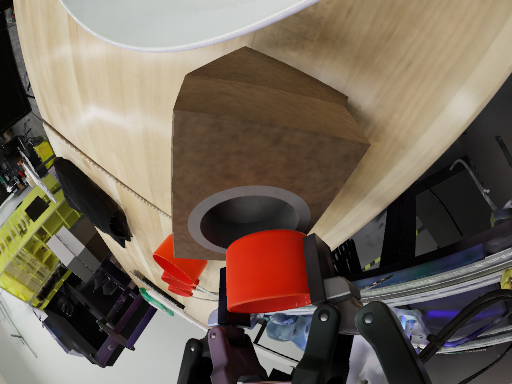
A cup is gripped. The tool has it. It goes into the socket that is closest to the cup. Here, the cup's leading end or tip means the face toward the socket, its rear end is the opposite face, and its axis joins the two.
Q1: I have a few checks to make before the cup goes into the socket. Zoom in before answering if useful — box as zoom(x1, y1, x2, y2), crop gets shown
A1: zoom(180, 130, 380, 330)
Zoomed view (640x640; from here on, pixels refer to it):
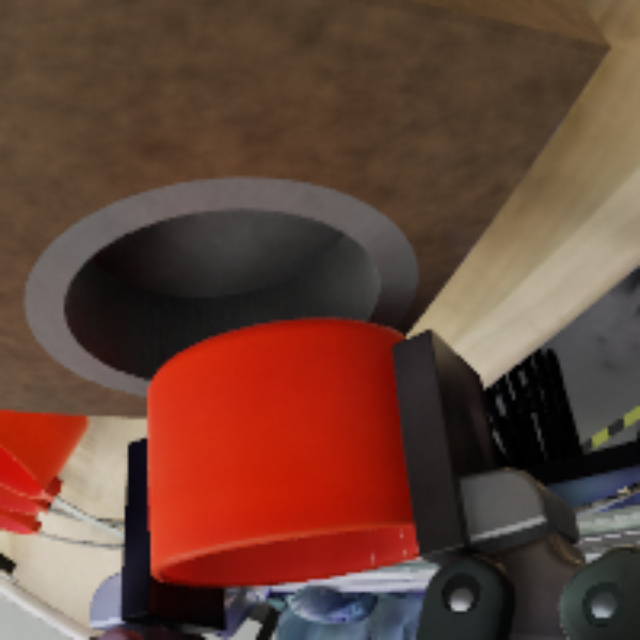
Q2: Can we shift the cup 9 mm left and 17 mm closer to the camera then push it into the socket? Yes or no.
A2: No. Tilt the cup's rear end 5.1 degrees closer to the camera, pivoting on its leading end. Then make that move, and push it straight in.
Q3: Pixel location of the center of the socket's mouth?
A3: [223, 312]
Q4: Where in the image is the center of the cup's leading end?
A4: [283, 374]
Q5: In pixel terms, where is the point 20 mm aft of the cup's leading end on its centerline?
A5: [297, 478]
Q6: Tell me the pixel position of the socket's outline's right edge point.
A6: [380, 291]
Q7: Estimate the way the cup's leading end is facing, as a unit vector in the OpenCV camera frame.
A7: [-0.10, -0.81, 0.58]
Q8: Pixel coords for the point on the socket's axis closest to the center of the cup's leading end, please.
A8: [225, 334]
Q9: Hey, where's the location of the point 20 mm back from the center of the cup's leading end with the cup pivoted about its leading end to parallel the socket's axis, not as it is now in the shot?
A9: [297, 475]
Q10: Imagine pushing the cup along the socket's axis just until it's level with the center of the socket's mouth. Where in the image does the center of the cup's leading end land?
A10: [280, 354]
